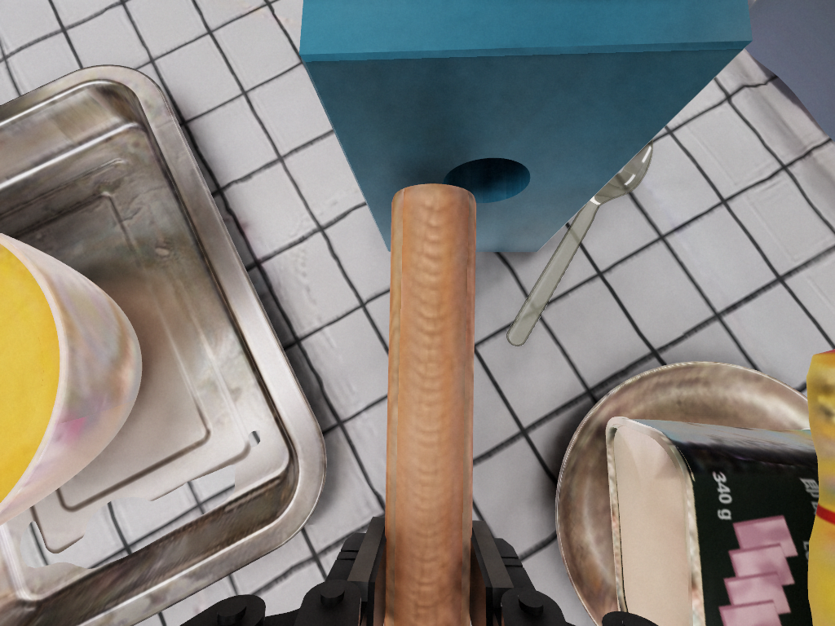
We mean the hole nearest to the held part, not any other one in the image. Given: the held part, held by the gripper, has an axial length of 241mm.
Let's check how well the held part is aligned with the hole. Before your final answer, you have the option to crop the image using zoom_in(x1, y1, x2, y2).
zoom_in(180, 30, 650, 500)
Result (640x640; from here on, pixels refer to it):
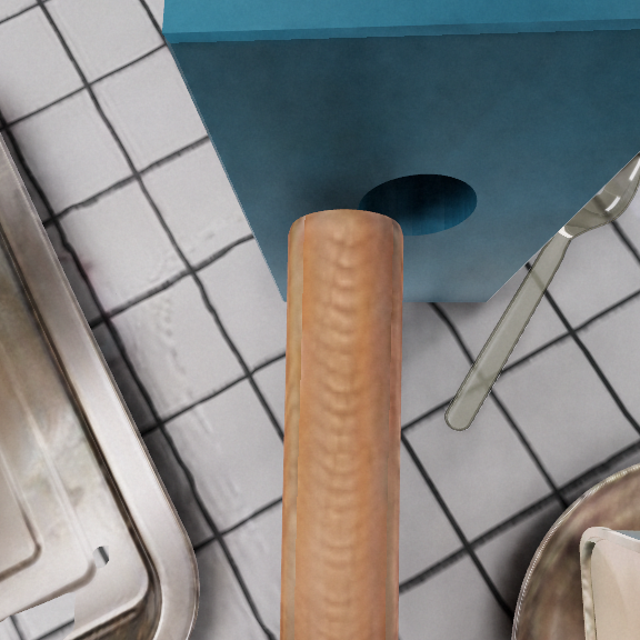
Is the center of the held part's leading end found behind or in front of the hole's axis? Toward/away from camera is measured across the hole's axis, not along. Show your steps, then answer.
Leading end at (345, 228), hole at (416, 209)
Gap along the axis ≈ 5.7 mm
Pushed straight in, it lands at (345, 204)
Its miss has a component of 8.5 px toward the viewer
Scale that way ≈ 2.37 px/mm
Offset = 8.5 / 2.37 = 3.6 mm
Final answer: in front
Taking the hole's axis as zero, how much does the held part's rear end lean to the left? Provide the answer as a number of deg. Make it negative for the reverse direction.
1
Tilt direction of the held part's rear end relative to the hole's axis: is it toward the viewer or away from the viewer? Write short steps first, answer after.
If it were straight, the held part would be seen about 63° from end-on
It's seen about 70° from end-on
Its rear end leans 70 - 63 = 7° away from the viewer, so its leading end points toward the viewer
Final answer: away
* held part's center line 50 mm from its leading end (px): (340, 450)
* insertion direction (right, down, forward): [0.02, -0.99, 0.13]
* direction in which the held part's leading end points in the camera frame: [0.02, -1.00, -0.01]
